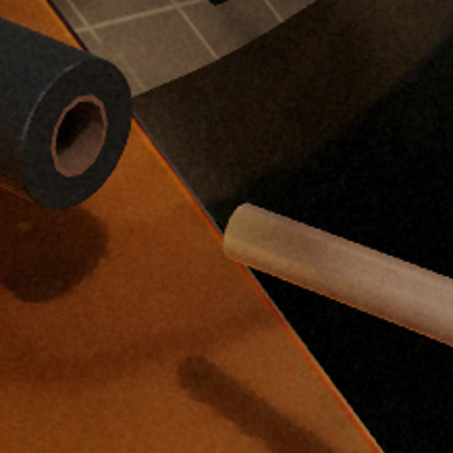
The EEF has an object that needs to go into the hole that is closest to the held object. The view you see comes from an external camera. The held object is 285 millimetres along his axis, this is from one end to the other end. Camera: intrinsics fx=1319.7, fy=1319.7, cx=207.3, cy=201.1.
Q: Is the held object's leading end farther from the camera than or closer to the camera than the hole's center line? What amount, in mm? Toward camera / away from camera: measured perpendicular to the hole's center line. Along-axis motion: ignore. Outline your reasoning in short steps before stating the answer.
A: Leading end at (235, 229), hole at (79, 136)
Gap along the axis ≈ 30.9 mm
Pushed straight in, it lands at (89, 161)
Its miss has a component of 19.2 px farther from the camera
Scale that way ≈ 3.71 px/mm
Offset = 19.2 / 3.71 = 5.2 mm
=> 5.2 mm farther
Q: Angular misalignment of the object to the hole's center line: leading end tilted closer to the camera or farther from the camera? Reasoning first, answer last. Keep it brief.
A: Leading end at (235, 229)
30 mm back along its center line: (414, 294)
If it were straight, that would be at (400, 307)
The difference has a component of 9.1 px farther from the camera
At about 2.66 px/mm, that's 9.1 / 2.66 = 3.4 mm
Its back end leans asin(3.4 / 30) = 7° that way, so its leading end points closer to the camera
=> Closer
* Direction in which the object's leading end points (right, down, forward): [-0.85, -0.30, 0.42]
